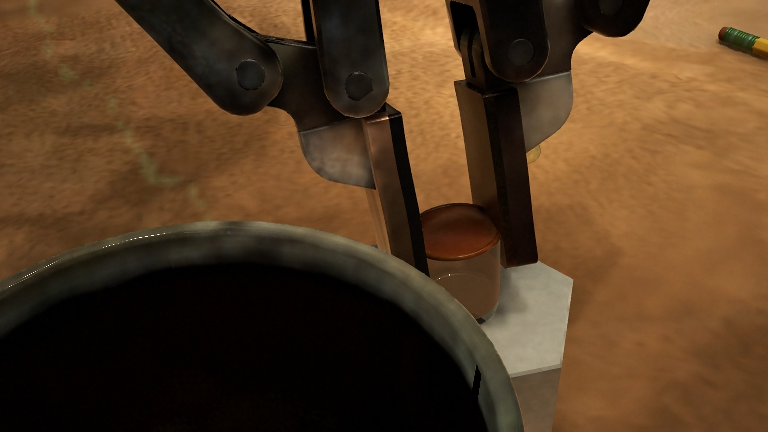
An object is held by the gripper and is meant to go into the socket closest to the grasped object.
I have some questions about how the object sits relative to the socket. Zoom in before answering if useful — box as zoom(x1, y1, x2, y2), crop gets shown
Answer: zoom(360, 190, 580, 410)
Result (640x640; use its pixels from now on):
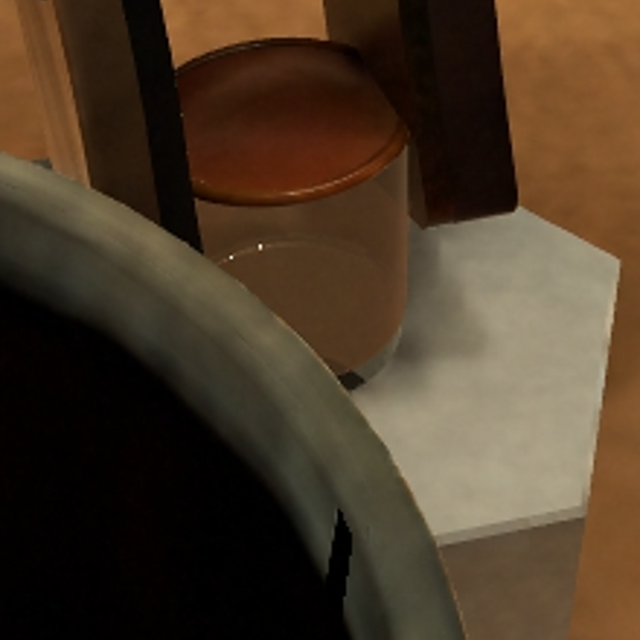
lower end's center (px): (287, 314)
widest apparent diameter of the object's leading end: 237 px
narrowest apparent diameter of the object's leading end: 151 px
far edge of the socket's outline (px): (277, 237)
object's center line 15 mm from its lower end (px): (274, 154)
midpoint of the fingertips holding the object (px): (280, 213)
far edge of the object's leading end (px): (291, 240)
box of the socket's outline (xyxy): [145, 238, 400, 405]
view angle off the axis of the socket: 50°
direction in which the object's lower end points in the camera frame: [0.11, 0.83, 0.55]
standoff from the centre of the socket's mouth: 2 mm
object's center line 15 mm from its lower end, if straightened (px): (296, 156)
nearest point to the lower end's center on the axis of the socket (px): (274, 296)

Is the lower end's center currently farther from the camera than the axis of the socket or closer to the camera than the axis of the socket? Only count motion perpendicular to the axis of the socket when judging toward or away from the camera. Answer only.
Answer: closer

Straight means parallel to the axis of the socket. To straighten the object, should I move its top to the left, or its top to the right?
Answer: Top to the right

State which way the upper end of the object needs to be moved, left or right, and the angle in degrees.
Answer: Right, 6 degrees
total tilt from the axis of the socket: 6°
